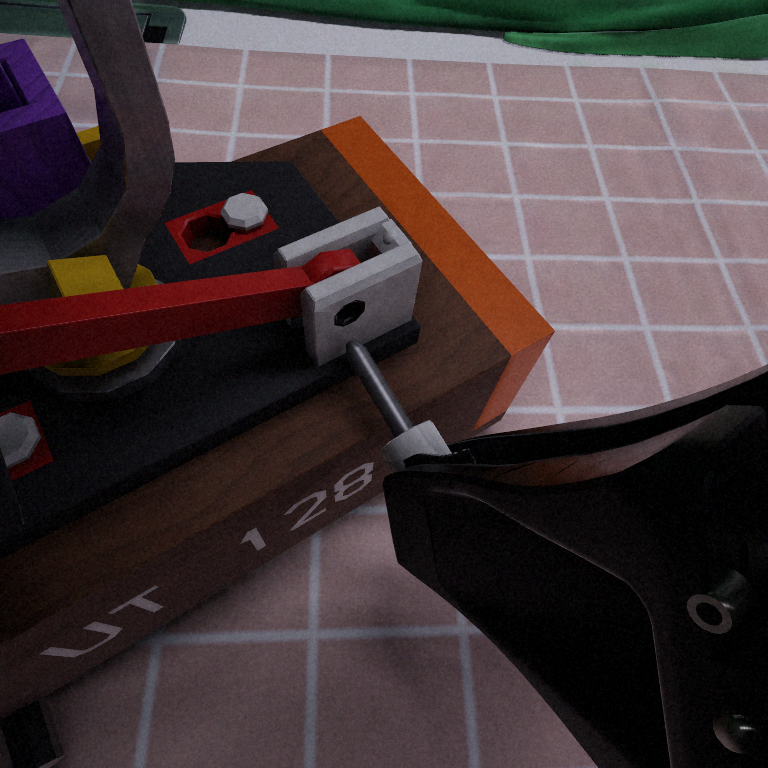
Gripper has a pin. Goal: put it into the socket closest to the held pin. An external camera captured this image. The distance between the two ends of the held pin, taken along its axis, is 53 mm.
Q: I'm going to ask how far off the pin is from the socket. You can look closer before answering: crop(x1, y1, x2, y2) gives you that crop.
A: crop(290, 270, 470, 450)
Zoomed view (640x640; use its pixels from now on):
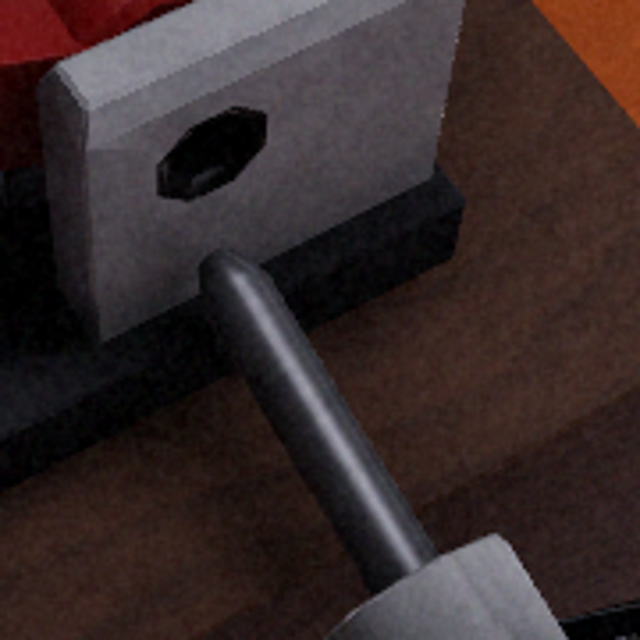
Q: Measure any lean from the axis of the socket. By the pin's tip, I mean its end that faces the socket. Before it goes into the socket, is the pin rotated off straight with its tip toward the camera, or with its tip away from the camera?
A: It's rotated with its tip toward the camera.
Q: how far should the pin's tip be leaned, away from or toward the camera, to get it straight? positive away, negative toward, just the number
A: +7°
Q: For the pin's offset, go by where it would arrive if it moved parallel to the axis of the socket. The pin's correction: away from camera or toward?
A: Toward the camera.
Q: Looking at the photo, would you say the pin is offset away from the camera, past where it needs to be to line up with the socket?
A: Yes
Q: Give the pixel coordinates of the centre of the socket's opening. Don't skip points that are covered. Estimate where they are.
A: [211, 154]
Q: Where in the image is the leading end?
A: [213, 256]
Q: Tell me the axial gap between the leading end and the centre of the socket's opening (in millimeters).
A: 1.2
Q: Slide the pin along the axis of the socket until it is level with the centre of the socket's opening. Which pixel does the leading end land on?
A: [204, 243]
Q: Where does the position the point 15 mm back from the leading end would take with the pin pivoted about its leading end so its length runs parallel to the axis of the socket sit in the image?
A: [334, 428]
